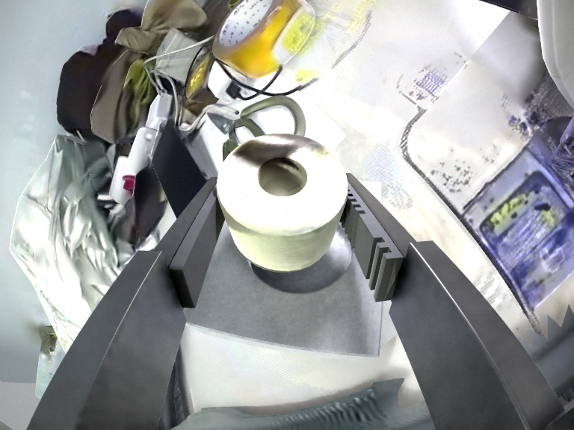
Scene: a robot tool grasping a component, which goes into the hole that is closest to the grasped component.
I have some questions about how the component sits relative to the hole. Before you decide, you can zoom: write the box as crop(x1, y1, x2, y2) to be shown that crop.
crop(150, 90, 410, 350)
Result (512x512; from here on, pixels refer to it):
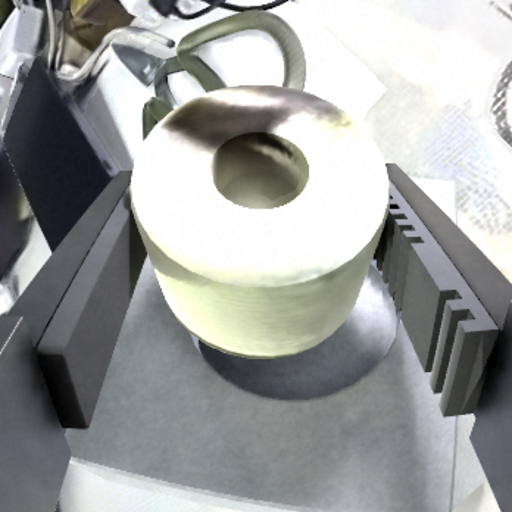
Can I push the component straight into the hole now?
No. Swing the component's back end 6° left and 4° to the far side, pivoting on its leading end. Move the component 5.4 mm right and 5.4 mm to the near side. Then push it straight in.
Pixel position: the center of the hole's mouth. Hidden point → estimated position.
(292, 294)
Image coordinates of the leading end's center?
(261, 263)
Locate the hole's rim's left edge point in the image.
(184, 311)
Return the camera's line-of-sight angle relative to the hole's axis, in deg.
30°
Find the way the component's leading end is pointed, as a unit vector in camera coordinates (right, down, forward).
[-0.01, 0.53, 0.85]
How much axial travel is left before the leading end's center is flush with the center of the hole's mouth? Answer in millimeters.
5.5 mm
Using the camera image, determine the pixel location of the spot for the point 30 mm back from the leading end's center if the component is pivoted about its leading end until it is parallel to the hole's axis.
(240, 160)
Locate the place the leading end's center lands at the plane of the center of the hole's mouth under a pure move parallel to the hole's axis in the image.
(264, 277)
